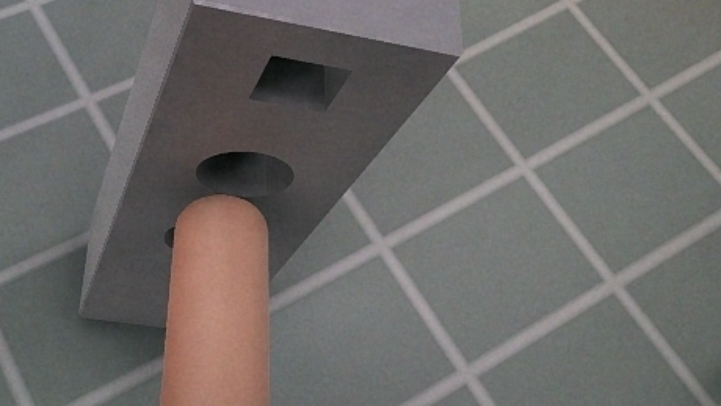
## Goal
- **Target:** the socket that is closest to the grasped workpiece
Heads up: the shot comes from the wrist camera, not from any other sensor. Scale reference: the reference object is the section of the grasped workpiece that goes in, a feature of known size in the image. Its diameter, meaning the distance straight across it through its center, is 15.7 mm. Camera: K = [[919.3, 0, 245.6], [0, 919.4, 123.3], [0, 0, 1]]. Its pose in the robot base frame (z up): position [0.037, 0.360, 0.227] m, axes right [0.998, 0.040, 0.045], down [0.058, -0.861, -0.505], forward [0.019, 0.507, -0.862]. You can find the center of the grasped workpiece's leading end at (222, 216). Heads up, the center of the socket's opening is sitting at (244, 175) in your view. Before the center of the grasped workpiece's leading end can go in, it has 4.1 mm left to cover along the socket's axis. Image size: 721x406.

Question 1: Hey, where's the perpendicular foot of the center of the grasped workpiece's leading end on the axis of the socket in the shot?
(243, 197)
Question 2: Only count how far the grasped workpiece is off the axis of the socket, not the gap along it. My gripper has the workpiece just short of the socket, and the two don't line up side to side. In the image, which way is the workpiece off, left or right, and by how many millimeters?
Left, 3.5 mm
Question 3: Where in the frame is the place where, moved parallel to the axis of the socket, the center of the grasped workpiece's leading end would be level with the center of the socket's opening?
(223, 195)
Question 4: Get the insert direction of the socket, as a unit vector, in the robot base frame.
[0.00, 1.00, 0.00]
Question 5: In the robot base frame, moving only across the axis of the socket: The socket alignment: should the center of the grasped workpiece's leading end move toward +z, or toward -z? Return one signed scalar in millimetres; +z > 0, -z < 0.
8.0
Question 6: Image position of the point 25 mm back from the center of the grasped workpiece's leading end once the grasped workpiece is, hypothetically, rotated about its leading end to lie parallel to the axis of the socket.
(213, 361)
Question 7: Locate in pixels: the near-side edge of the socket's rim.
(246, 151)
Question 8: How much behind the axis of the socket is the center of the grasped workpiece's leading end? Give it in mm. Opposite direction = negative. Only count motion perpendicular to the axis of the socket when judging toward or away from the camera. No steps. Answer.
8.0
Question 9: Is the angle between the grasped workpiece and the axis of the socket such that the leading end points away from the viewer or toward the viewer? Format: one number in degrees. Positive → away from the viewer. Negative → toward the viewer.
17
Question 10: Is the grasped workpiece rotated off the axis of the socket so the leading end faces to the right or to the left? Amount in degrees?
left, 1°
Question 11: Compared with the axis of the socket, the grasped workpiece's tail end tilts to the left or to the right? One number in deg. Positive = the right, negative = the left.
1
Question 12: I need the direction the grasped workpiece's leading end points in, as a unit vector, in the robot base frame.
[-0.02, 0.96, -0.30]
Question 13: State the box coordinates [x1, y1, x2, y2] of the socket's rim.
[195, 151, 294, 196]
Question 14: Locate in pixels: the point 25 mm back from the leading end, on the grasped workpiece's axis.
(217, 340)
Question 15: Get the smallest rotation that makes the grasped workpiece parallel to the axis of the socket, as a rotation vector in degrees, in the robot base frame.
[17, 0, -1]
